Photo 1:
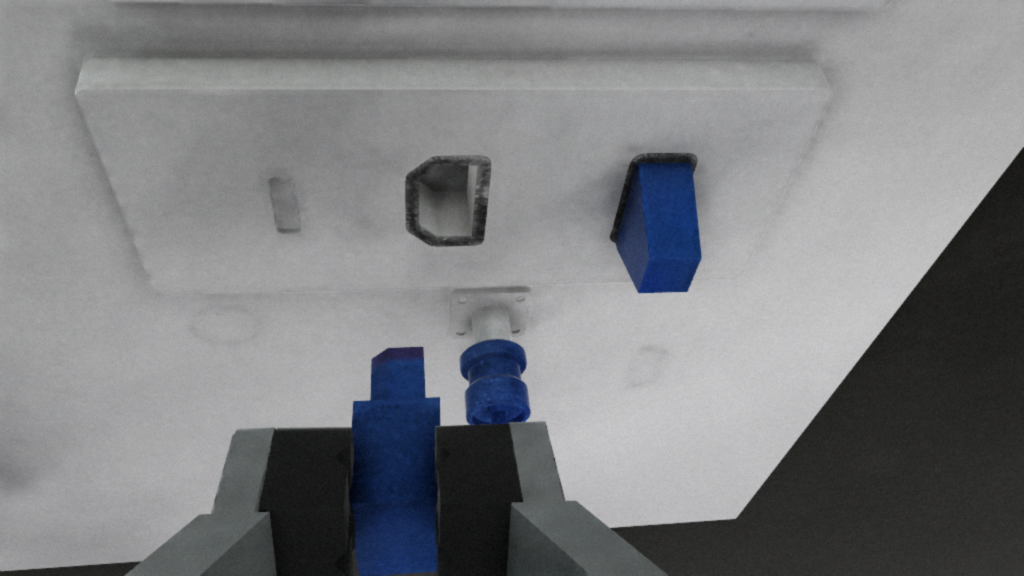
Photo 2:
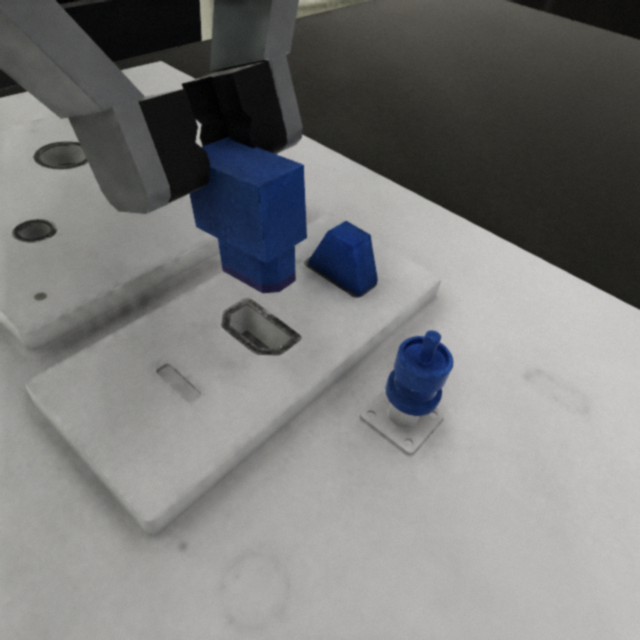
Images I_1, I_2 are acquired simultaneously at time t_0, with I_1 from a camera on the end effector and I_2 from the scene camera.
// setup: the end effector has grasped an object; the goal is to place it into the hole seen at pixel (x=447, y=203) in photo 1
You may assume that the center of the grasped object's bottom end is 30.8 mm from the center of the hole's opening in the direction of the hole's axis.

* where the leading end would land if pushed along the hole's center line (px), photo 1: [394, 235]
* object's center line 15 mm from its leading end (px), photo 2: [249, 215]
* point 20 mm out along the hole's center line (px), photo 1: [454, 296]
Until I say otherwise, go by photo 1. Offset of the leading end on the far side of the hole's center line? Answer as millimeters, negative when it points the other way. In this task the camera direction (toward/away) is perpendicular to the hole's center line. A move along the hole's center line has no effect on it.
7.7
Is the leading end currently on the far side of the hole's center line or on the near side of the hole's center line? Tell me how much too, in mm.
7.7 mm to the far side
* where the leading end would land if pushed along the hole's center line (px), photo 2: [252, 361]
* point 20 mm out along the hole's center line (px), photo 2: [258, 274]
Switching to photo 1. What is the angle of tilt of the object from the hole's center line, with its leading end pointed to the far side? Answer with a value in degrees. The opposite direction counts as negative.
7
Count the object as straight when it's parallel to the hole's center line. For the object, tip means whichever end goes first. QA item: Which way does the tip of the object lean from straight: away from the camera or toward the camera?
The tip leans 7° away from the camera.
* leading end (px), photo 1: [399, 382]
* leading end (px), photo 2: [254, 274]
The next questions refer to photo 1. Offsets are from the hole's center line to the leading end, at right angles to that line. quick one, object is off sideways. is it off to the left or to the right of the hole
to the left
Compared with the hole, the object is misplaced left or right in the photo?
Left
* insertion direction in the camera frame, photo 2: [-0.11, 0.70, 0.71]
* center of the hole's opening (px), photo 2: [257, 328]
